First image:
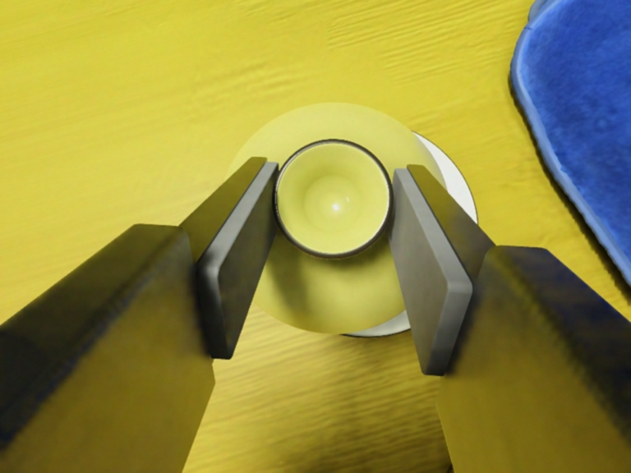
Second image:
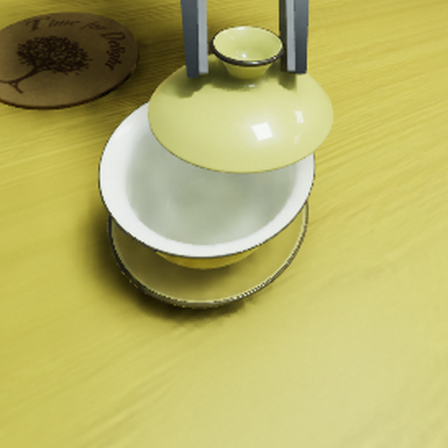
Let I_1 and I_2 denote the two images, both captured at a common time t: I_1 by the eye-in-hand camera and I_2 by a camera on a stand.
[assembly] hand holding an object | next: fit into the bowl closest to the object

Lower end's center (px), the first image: [332, 215]
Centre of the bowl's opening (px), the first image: [363, 221]
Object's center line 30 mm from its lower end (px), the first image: [332, 199]
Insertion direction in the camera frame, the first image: [0.06, 0.22, 0.97]
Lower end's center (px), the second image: [244, 107]
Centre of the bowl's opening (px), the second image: [213, 157]
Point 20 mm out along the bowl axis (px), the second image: [214, 127]
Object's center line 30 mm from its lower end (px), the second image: [248, 47]
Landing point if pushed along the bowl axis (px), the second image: [240, 145]
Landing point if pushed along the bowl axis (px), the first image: [332, 233]
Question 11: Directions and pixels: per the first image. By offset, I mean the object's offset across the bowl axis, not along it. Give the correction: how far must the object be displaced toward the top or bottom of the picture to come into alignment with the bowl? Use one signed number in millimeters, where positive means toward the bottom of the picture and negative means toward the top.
-4.9 mm
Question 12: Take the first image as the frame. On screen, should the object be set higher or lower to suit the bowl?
higher
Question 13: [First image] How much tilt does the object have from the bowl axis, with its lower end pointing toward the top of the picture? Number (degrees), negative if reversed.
9
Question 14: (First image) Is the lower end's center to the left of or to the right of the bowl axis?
Left
